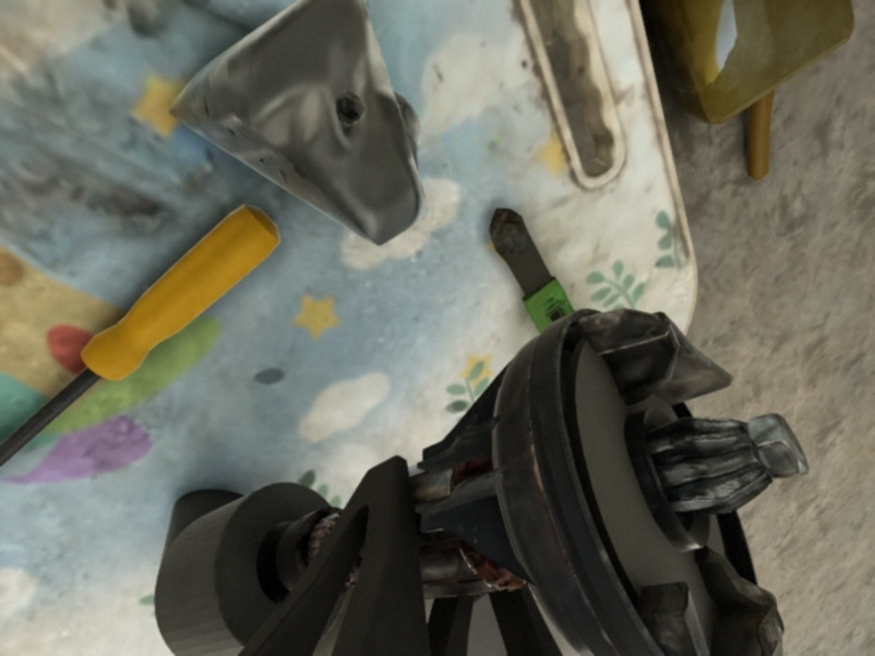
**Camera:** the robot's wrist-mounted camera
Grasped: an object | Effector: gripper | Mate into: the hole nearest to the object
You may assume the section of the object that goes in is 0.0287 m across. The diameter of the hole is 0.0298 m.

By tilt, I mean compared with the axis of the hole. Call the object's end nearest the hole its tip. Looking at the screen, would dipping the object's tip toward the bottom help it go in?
Yes

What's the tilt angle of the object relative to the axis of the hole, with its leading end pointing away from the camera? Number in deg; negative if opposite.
9

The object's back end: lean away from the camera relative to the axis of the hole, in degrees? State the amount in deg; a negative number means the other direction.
-9

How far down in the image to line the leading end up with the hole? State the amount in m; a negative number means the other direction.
0.0003

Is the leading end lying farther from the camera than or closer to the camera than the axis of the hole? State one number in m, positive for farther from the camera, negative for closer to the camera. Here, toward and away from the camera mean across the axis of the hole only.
0.0000
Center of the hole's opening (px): (291, 561)
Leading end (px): (307, 555)
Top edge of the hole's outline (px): (284, 521)
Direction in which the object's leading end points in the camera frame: [-0.69, 0.42, 0.60]
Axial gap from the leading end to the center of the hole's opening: 0.0101 m
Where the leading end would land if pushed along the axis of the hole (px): (291, 561)
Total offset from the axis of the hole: 0.0003 m
